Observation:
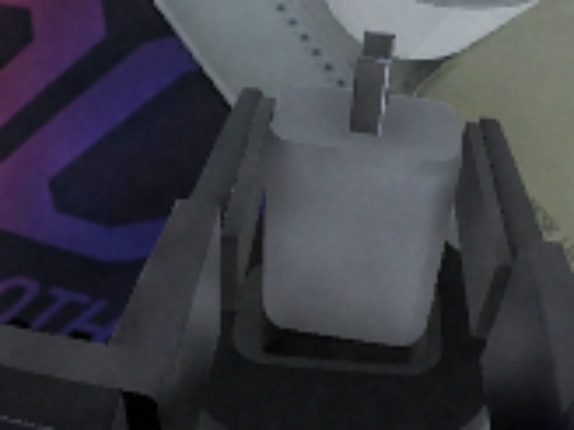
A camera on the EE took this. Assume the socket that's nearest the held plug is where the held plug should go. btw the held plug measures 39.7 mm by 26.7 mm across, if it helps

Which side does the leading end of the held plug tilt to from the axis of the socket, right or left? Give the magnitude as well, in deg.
left, 1°

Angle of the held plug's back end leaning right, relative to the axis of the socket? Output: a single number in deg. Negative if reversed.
1

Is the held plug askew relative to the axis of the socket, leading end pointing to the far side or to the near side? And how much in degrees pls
near side, 1°

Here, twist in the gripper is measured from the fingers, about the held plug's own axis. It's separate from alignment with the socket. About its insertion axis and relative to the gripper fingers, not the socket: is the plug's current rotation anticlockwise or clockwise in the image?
clockwise

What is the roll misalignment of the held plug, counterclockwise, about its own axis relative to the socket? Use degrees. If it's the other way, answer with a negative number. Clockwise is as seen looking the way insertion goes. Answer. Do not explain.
-5
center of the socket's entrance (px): (339, 314)
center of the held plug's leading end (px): (347, 303)
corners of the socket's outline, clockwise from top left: (262, 266), (423, 279), (427, 366), (244, 352)
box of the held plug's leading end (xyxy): [266, 263, 424, 348]
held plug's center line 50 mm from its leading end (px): (367, 133)
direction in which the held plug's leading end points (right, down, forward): [-0.08, 0.85, 0.52]
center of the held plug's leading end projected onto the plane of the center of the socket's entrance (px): (346, 320)
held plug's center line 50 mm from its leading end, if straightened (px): (362, 134)
